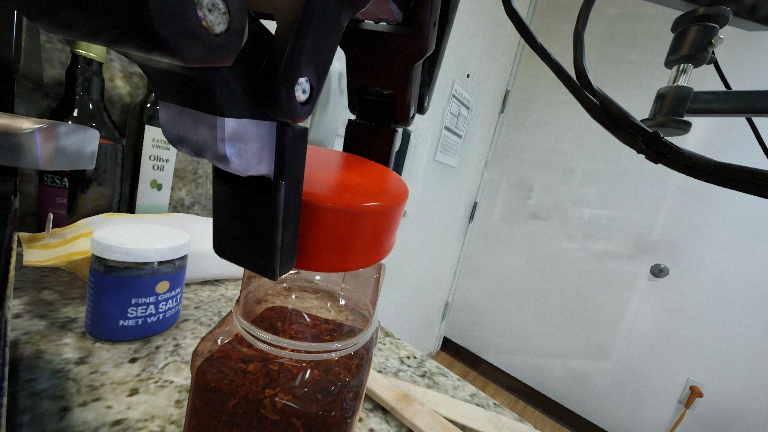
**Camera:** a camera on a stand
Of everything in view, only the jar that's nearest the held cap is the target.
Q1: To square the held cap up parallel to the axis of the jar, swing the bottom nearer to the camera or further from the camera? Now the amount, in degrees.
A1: 15° nearer
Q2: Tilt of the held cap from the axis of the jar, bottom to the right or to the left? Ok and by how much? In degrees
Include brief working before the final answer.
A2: Bottom at (319, 225)
20 mm back along its center line: (329, 172)
If it were straight, that would be at (330, 170)
The difference has a component of 0.9 px to the left
At about 2.99 px/mm, that's 0.9 / 2.99 = 0.3 mm
Its rear end leans asin(0.3 / 20) = 1° that way, so its bottom points to the right
So: 1° right
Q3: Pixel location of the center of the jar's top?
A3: (321, 252)
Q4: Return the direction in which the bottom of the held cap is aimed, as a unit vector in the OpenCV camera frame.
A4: [-0.24, 0.89, 0.39]
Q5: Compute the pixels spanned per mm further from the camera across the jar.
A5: 0.8
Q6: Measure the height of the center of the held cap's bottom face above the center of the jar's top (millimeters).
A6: 10.9
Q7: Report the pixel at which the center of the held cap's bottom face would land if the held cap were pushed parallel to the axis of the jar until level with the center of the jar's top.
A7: (314, 253)
